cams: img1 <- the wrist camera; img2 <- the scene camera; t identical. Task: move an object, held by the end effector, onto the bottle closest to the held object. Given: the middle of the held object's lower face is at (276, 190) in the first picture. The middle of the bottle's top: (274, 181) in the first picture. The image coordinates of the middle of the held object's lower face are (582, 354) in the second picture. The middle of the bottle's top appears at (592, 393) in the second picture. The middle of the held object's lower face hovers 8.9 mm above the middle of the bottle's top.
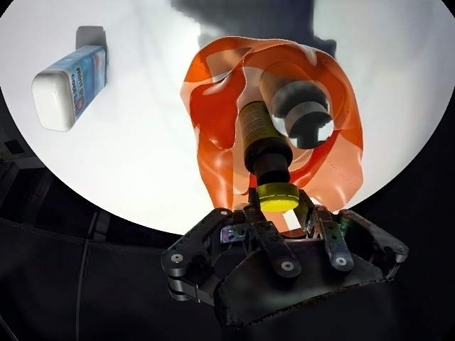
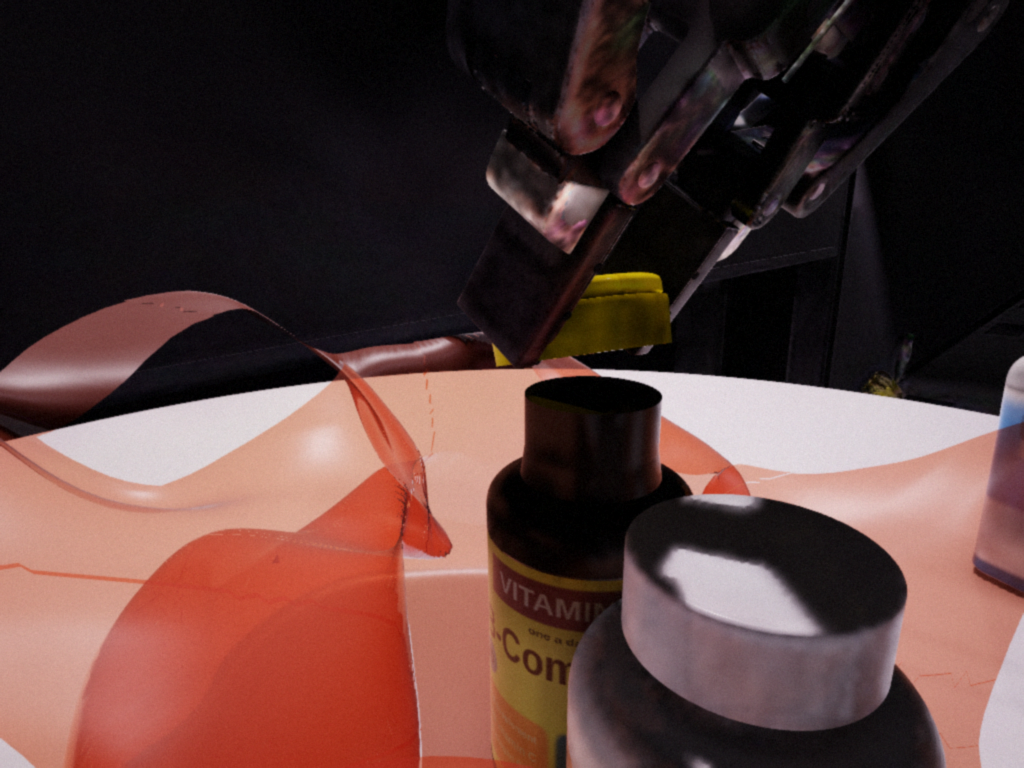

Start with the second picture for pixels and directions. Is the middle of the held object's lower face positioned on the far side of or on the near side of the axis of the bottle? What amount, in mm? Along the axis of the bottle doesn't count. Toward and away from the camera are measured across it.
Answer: far side, 1 mm
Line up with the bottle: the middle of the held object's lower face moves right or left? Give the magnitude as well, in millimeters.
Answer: right, 2 mm
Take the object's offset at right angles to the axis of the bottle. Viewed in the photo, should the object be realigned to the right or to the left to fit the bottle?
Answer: Right
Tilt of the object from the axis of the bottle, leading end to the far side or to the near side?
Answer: near side
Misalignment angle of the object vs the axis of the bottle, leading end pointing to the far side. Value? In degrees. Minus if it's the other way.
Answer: -13
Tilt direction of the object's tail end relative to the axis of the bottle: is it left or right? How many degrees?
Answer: left, 9°
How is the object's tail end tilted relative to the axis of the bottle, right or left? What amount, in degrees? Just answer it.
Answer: left, 9°
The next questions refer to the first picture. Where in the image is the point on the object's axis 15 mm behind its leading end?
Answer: (276, 206)
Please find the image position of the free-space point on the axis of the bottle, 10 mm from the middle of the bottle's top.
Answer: (276, 190)
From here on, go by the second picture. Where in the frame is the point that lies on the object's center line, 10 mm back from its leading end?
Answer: (576, 310)
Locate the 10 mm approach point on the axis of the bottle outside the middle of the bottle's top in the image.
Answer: (593, 350)
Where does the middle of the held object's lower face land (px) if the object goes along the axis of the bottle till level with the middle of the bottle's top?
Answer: (581, 392)
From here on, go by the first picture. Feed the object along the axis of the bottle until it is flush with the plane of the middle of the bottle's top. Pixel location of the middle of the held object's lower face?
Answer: (274, 182)
